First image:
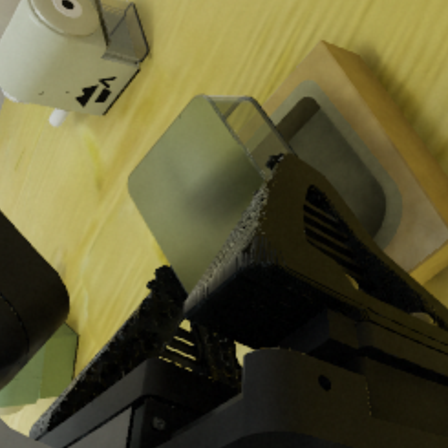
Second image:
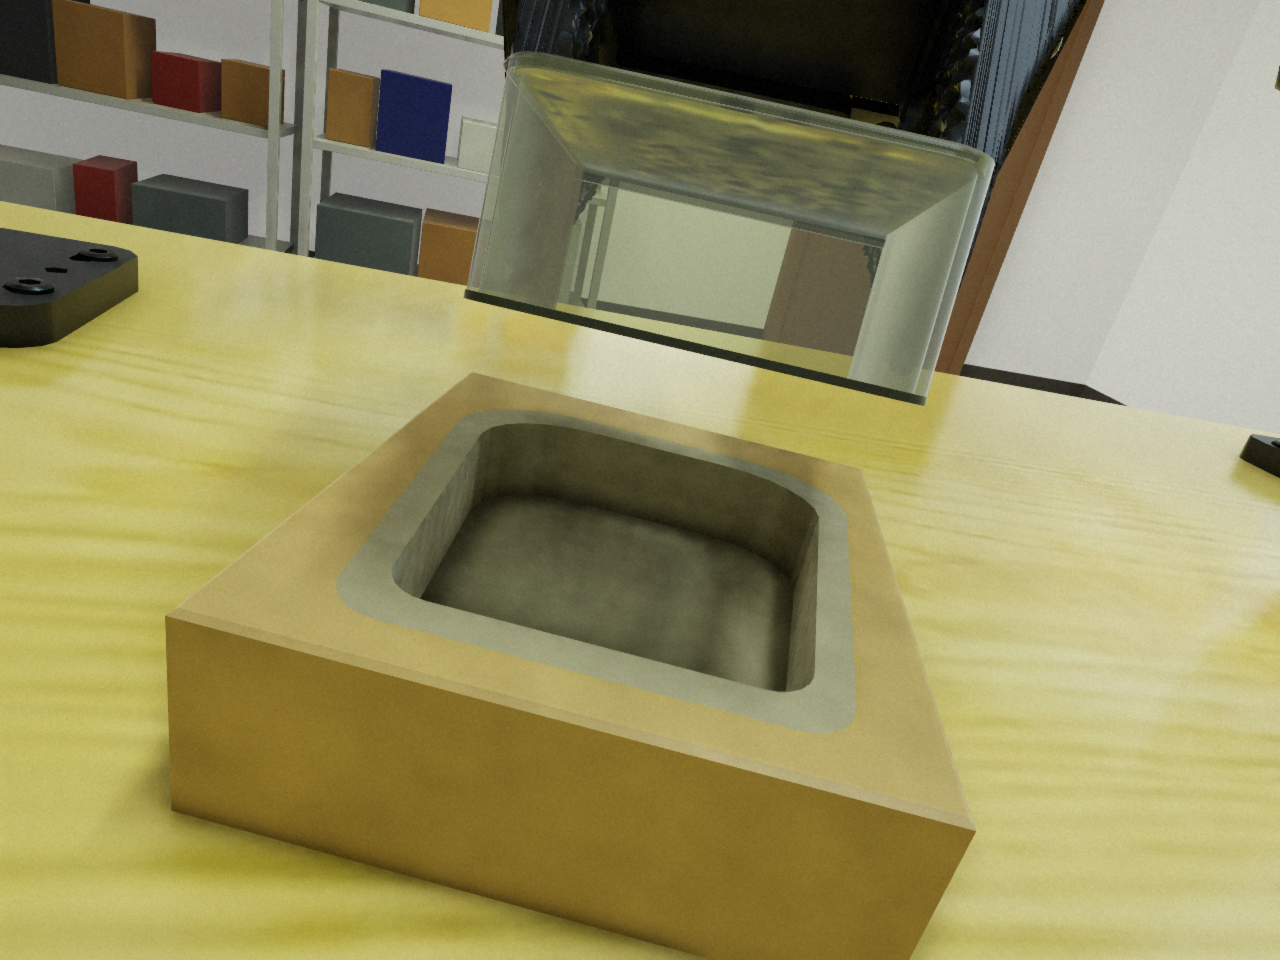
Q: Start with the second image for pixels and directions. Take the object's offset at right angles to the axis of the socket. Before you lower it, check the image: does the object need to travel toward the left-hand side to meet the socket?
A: Yes

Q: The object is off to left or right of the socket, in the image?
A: Right

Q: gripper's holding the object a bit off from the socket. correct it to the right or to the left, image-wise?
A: to the left

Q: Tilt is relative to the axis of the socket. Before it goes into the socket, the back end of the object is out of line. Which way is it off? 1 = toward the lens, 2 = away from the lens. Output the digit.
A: 2

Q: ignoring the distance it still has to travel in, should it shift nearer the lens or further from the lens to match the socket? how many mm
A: nearer the lens, 3 mm

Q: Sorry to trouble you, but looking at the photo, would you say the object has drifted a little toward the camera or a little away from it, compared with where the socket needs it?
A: away
